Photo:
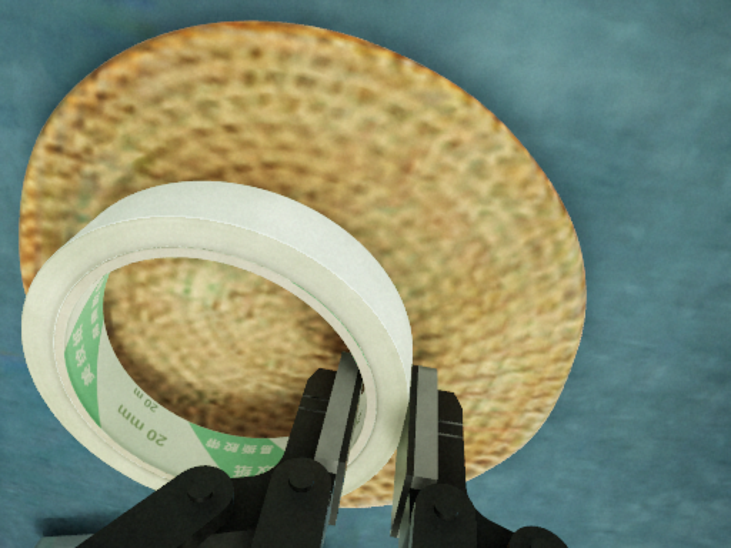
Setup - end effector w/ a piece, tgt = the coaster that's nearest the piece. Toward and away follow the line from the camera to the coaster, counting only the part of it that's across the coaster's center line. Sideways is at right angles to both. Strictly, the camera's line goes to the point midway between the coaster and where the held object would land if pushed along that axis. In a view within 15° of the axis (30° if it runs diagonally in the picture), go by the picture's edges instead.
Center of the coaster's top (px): (285, 329)
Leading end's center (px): (236, 341)
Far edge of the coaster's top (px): (208, 485)
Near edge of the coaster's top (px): (417, 64)
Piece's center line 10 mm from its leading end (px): (225, 364)
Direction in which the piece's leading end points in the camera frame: [0.12, -0.52, 0.84]
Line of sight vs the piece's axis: 43°
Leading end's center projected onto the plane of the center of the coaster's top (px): (241, 332)
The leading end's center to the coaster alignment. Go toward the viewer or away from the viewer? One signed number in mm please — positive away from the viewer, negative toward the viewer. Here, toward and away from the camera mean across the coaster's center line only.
-7.5
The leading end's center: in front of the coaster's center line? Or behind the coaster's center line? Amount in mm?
Behind, 7.5 mm
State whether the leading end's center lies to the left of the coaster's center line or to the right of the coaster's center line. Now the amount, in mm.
Left, 11.1 mm
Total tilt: 1°
